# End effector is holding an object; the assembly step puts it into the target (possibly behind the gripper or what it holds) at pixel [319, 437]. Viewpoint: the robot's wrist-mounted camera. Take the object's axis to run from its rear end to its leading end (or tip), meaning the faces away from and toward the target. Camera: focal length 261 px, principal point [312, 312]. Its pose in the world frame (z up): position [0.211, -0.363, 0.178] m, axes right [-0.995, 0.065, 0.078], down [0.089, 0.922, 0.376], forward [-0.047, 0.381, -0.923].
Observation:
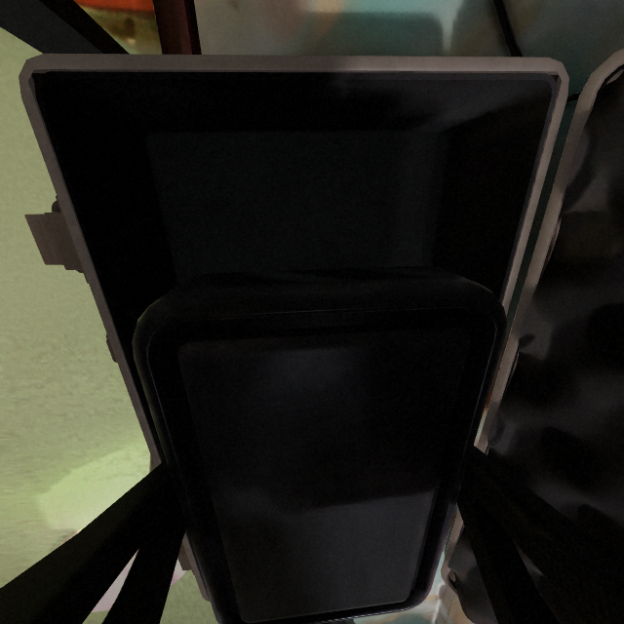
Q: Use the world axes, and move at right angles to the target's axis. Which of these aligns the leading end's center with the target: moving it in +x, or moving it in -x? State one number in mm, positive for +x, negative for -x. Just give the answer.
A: -1

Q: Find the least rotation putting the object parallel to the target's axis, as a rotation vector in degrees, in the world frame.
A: [0, 1, 0]

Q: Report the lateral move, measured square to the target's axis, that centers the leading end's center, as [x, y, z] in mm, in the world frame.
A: [-0.7, 7.7, 0.0]

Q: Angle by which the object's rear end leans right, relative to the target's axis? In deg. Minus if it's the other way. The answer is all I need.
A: +1

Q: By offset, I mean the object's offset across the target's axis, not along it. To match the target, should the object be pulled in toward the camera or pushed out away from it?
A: Pushed out

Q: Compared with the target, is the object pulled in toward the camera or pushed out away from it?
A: Pulled in

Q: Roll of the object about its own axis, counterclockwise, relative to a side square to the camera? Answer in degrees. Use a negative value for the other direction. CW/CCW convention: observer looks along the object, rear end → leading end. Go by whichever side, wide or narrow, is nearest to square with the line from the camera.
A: -6

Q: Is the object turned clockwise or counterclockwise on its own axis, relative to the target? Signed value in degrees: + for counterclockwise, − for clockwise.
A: -1
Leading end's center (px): [320, 457]
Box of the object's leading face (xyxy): [153, 264, 471, 577]
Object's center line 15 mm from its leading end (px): [326, 498]
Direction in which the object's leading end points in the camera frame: [-0.09, -0.37, 0.92]
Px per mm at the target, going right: 2.2
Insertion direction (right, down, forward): [-0.08, -0.38, 0.92]
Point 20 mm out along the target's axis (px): [324, 480]
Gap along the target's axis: 17 mm
